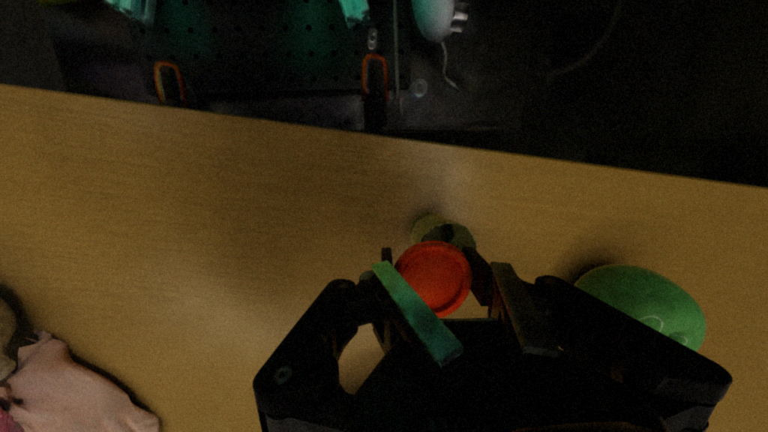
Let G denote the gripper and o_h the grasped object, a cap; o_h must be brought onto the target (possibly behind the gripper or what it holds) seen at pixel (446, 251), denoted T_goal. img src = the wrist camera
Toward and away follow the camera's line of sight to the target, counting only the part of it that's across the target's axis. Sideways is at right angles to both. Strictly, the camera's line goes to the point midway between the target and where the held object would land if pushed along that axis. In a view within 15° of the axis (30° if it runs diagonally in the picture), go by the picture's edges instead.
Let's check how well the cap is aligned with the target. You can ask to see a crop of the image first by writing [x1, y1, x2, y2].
[320, 170, 530, 380]
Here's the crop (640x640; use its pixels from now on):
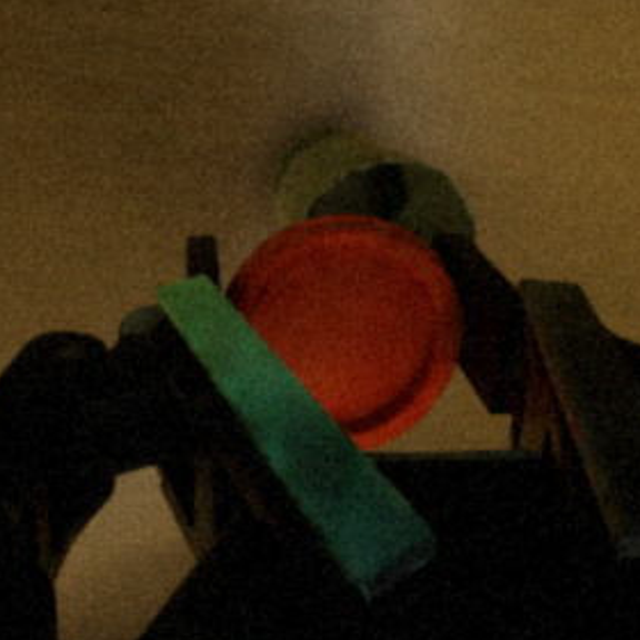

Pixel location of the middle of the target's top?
(385, 248)

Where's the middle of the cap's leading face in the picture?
(336, 329)

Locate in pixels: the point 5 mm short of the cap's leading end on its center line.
(342, 340)

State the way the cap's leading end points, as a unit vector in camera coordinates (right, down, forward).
[-0.05, -0.18, 0.98]

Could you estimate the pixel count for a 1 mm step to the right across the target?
4.1

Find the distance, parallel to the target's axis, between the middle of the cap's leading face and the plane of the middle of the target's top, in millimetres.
25 mm

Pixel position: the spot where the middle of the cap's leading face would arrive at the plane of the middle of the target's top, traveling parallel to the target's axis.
(313, 280)

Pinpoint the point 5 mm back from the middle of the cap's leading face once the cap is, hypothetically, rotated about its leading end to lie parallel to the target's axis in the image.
(342, 341)

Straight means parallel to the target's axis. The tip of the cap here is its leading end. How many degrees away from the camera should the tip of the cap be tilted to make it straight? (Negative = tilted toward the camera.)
-2.9°

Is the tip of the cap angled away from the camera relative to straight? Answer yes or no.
yes
